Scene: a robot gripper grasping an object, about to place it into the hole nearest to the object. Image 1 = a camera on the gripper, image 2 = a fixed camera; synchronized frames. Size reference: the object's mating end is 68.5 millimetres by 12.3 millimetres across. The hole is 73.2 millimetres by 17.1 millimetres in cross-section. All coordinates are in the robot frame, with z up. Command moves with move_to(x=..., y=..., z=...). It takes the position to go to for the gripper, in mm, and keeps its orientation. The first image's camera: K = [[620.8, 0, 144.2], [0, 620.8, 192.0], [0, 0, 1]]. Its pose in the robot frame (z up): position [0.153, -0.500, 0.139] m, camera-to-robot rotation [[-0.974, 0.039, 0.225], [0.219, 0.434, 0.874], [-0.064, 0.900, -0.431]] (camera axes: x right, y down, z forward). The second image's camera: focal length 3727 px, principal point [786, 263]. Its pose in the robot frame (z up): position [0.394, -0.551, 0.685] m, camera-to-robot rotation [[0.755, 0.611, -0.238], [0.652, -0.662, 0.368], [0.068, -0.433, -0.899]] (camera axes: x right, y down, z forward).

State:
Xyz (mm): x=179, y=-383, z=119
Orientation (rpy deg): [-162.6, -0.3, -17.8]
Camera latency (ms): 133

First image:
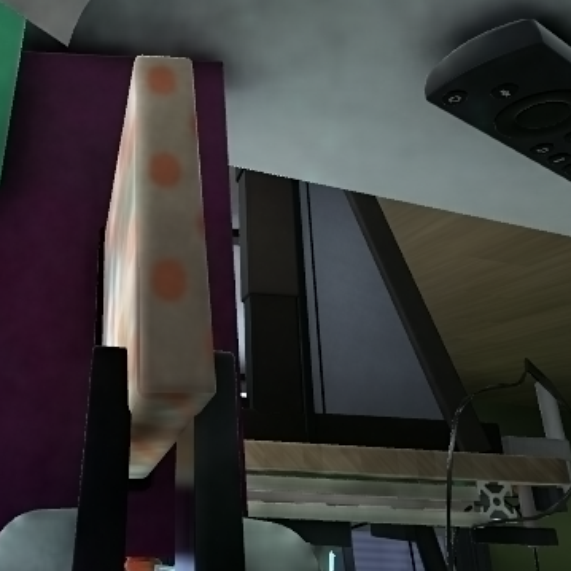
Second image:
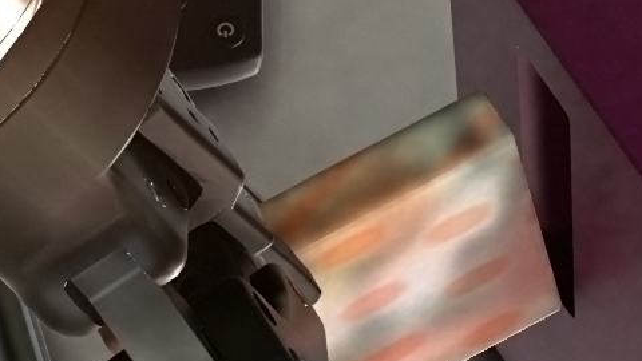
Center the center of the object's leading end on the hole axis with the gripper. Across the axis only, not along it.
move_to(x=179, y=-383, z=119)

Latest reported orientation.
[-162.6, -0.3, -17.8]
